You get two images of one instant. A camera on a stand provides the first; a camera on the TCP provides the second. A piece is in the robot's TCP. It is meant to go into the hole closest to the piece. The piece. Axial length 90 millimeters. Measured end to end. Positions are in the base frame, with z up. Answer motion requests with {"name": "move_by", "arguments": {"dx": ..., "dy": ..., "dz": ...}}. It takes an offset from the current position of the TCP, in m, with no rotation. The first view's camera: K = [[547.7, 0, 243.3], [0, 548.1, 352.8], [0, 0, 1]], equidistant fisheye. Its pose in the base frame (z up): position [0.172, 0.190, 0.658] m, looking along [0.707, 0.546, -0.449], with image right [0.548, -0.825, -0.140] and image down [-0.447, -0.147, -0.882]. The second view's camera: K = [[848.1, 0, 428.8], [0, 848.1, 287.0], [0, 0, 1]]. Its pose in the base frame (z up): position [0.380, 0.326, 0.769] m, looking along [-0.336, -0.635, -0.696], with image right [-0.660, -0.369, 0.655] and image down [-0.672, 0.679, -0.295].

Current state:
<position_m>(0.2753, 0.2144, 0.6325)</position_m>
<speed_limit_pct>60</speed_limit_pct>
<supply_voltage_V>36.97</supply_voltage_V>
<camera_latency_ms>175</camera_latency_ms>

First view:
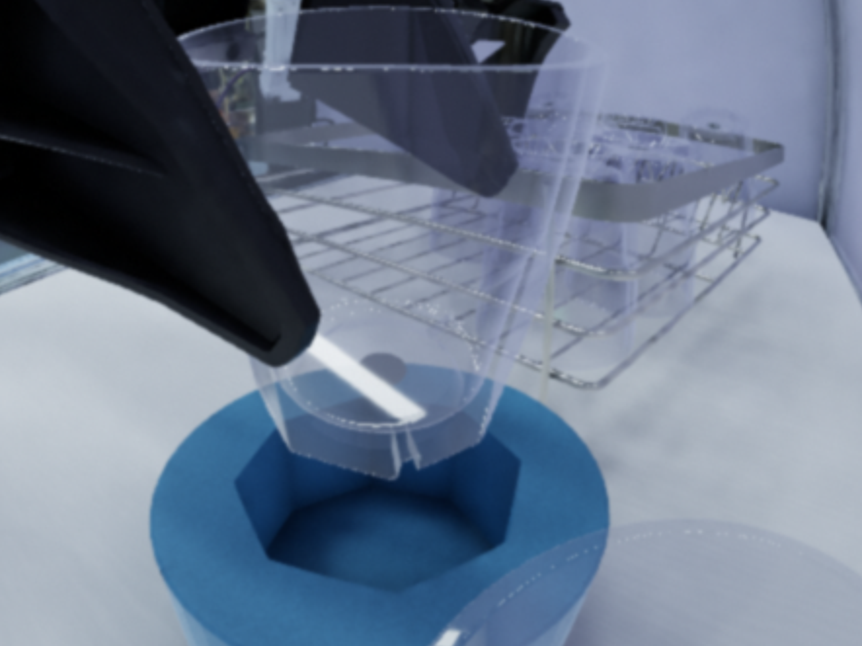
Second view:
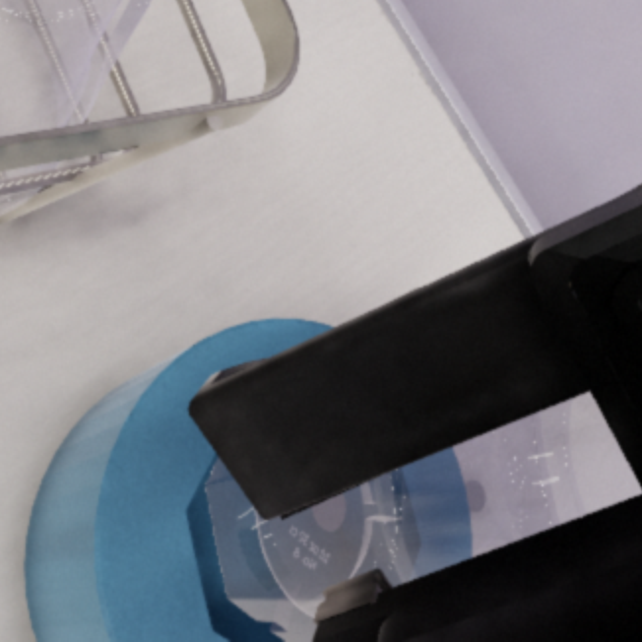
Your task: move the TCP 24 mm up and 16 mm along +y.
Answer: {"name": "move_by", "arguments": {"dx": 0.0000, "dy": 0.0160, "dz": 0.0240}}
